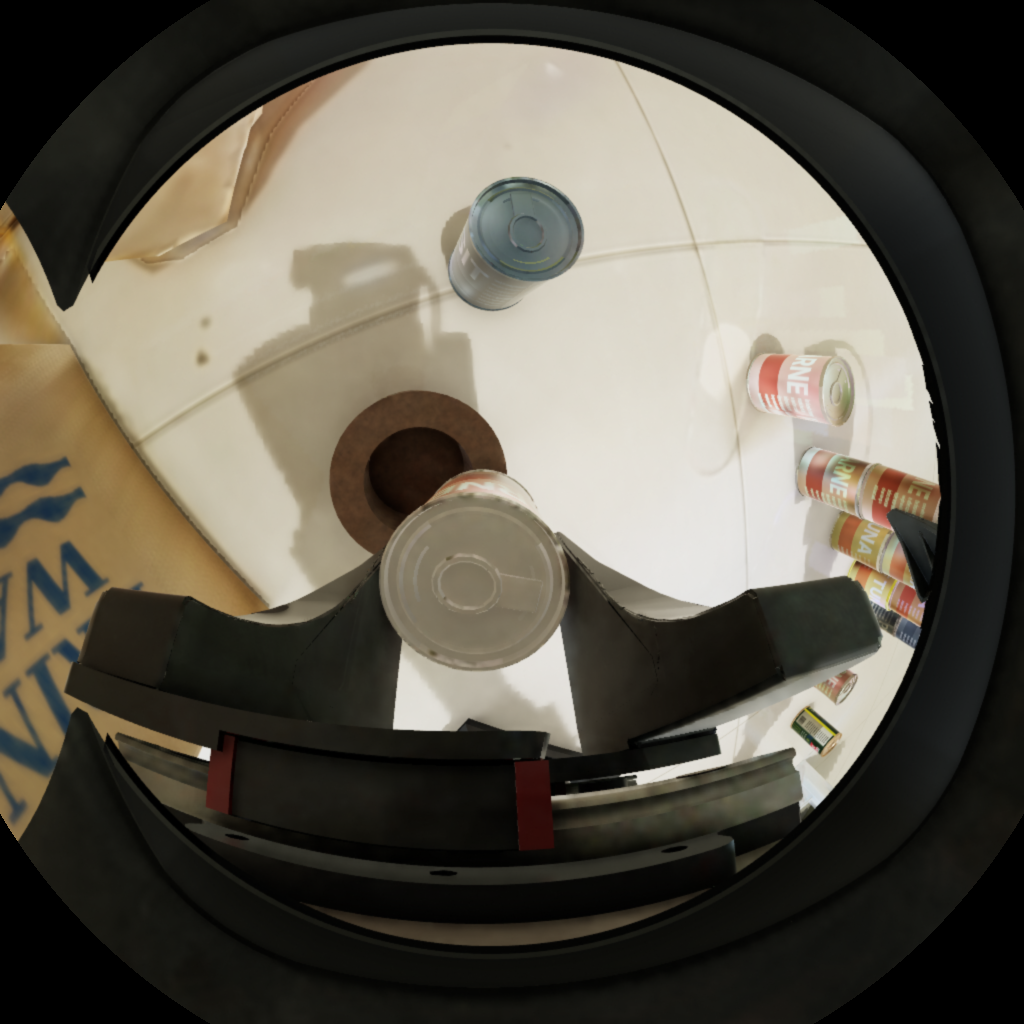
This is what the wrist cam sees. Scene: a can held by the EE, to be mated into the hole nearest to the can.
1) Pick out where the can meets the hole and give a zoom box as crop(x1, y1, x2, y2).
crop(230, 320, 580, 670)
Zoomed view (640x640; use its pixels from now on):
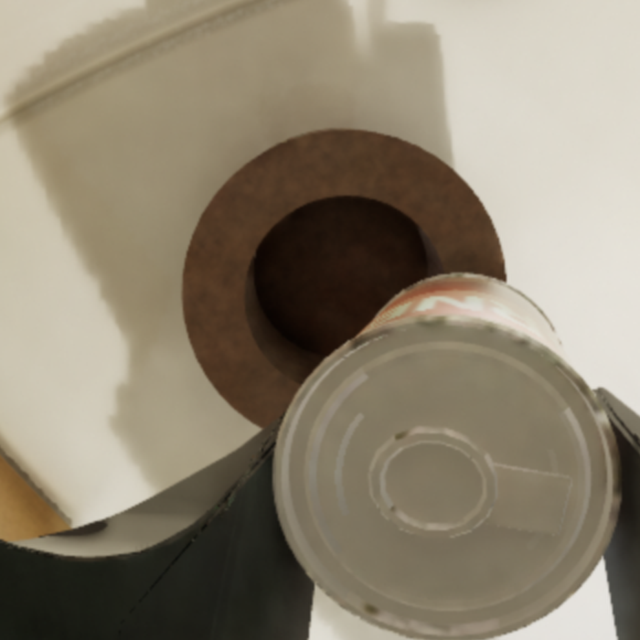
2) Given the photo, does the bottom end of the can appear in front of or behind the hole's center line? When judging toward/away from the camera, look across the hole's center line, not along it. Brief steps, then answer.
Leading end at (461, 378), hole at (345, 298)
Gap along the axis ≈ 28.8 mm
Pushed straight in, it lands at (442, 345)
Its miss has a component of 81.3 px away from the viewer
Scale that way ≈ 3.38 px/mm
Offset = 81.3 / 3.38 = 24.1 mm
Final answer: Behind
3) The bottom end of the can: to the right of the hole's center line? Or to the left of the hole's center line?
Right
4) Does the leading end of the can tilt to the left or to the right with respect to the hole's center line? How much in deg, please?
9° right
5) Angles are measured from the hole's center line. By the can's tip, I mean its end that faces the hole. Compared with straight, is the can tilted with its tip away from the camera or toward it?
It's tilted with its tip away from the camera.
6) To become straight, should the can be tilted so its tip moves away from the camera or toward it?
It should be tilted so its tip moves toward the camera.
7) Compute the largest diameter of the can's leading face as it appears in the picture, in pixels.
210
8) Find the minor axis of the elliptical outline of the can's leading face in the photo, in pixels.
204
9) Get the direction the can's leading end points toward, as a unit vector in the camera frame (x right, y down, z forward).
[-0.04, -0.17, 0.98]
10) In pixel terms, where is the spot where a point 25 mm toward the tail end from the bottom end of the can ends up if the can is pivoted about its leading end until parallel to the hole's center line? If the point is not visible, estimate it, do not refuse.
(483, 416)
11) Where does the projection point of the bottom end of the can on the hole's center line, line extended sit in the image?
(351, 325)
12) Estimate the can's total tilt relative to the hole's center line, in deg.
15
